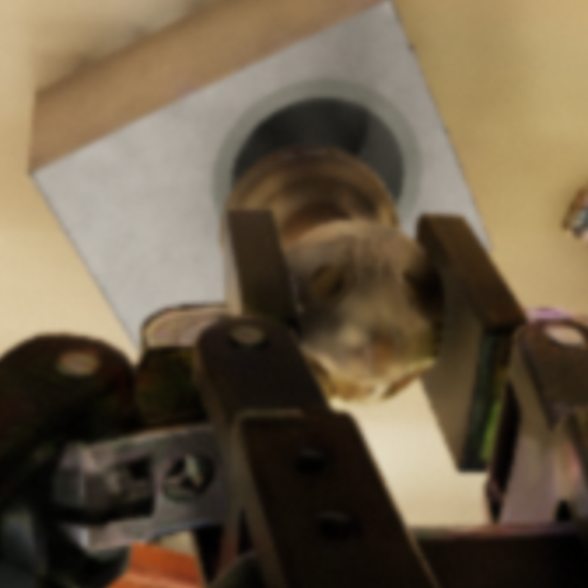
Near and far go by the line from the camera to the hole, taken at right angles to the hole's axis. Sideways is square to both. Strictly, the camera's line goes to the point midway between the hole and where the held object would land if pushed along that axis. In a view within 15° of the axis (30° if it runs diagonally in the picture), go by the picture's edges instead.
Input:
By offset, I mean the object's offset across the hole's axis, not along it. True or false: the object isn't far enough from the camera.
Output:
False

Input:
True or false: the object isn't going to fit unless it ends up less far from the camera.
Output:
True

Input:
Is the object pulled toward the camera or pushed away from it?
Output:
pushed

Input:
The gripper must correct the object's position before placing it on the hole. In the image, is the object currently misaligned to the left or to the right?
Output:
To the left

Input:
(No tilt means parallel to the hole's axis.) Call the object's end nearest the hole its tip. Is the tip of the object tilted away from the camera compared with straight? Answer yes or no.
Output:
yes

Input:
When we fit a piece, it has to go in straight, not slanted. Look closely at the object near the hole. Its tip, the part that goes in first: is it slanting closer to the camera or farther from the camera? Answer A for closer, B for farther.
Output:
B

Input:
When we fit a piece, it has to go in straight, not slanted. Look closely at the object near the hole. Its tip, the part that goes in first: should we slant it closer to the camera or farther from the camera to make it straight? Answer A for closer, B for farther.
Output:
A
